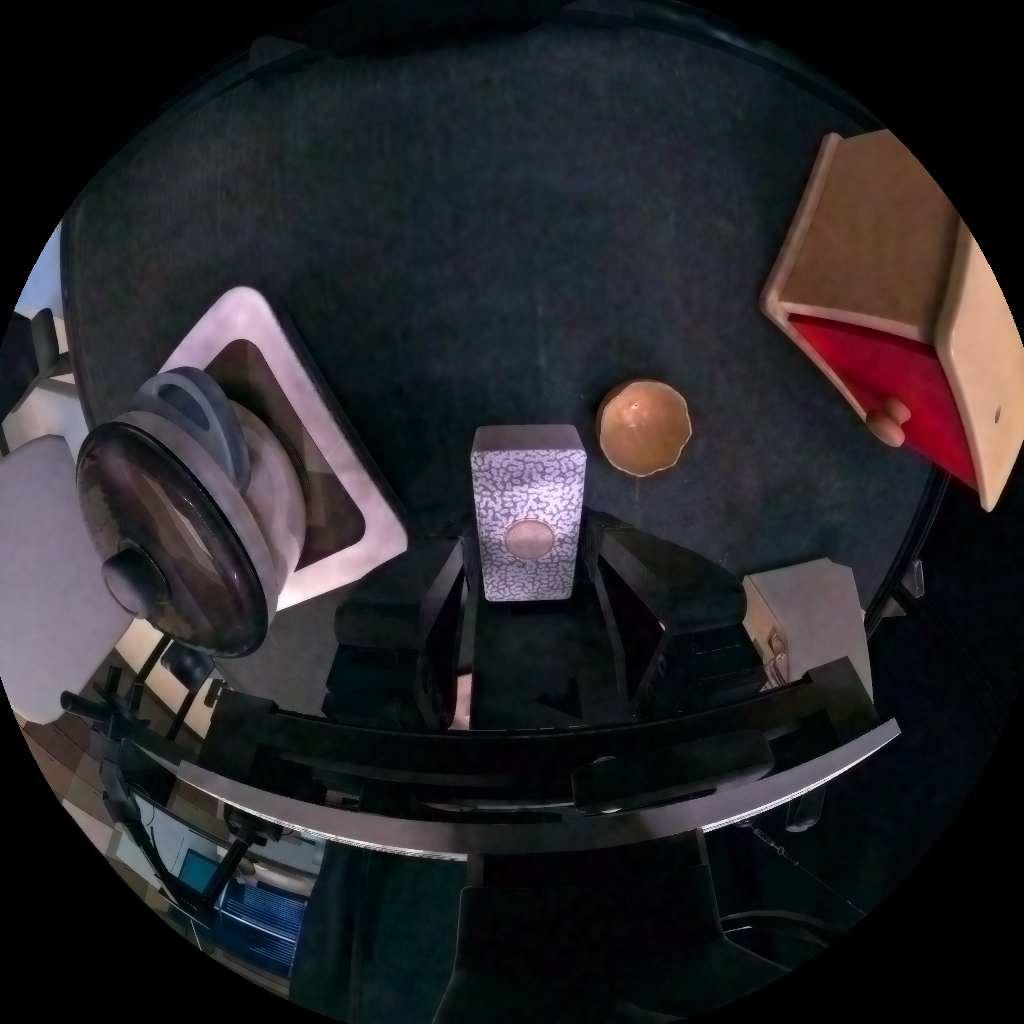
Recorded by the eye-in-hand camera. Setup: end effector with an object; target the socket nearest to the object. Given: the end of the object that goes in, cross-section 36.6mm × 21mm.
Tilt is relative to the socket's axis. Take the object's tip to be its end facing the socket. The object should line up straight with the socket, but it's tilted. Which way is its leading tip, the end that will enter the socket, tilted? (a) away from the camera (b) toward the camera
a
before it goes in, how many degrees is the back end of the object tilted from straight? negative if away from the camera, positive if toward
+6°
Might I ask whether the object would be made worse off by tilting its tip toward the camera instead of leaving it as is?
No
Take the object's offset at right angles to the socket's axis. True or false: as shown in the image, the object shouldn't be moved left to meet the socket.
True
